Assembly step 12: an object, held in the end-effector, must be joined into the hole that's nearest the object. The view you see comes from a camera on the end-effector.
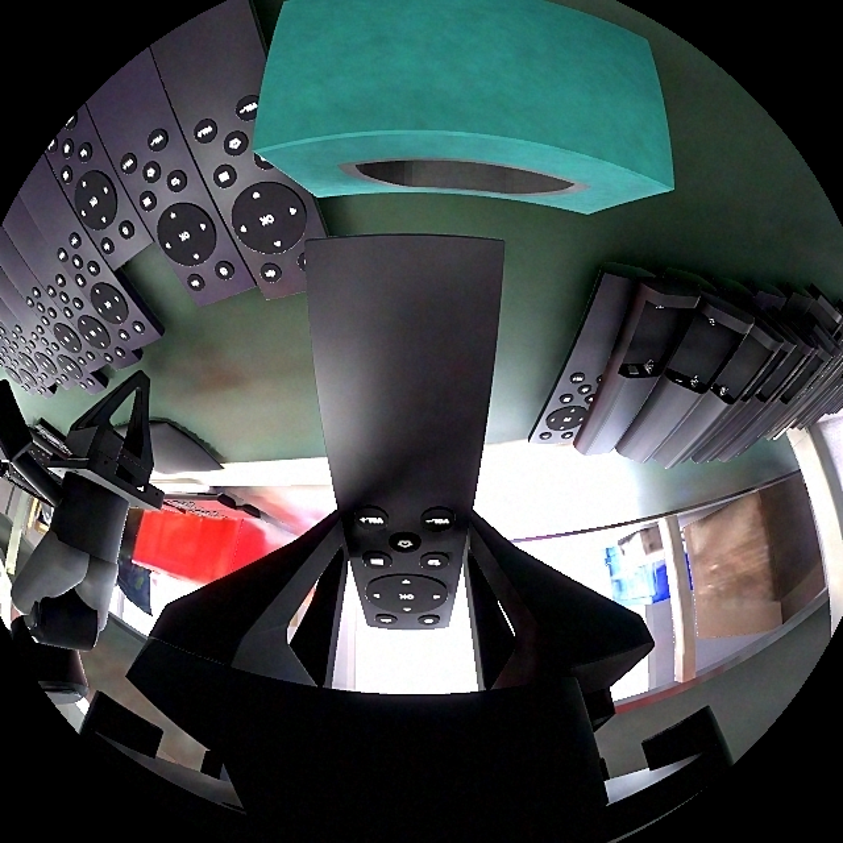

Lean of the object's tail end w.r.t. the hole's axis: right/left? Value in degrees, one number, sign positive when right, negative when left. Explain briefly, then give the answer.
Leading end at x=404, y=235
50 mm back along its center line: x=404, y=427
If it were straight, that would be at x=403, y=436
The difference has a component of 0.4 px left
At about 3.7 px/mm, that's 0.4 / 3.7 = 0.1 mm
Its tail end leans asin(0.1 / 50) = 0° that way
=> 0

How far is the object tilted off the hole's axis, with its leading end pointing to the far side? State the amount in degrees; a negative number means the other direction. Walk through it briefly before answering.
If it were straight, the object would be seen about 81° from end-on
It's seen about 87° from end-on
Its tail end leans 87 - 81 = 6° to the far side, so its leading end points to the near side
=> -6

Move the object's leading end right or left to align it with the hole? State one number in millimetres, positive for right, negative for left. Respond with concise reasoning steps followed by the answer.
Leading end at x=404, y=235, hole at x=465, y=177
Gap along the axis ≈ 14.7 mm
Pushed straight in, it lands at x=406, y=176
Its miss has a component of 58.8 px left
Scale that way ≈ 4.49 px/mm
Offset = 58.8 / 4.49 = 13.1 mm
=> 13.1

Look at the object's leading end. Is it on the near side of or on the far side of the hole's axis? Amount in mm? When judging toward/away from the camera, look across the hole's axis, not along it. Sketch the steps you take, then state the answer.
Leading end at x=404, y=235, hole at x=465, y=177
Gap along the axis ≈ 14.7 mm
Pushed straight in, it lands at x=406, y=176
Its miss has a component of 0.5 px to the far side
Scale that way ≈ 1.35 px/mm
Offset = 0.5 / 1.35 = 0.4 mm
=> Far side, 0.4 mm

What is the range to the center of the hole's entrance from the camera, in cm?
7.9 cm

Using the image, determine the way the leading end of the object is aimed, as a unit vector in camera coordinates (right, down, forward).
[0.02, -0.87, -0.50]

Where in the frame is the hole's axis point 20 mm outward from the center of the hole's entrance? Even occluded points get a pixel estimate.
x=463, y=259
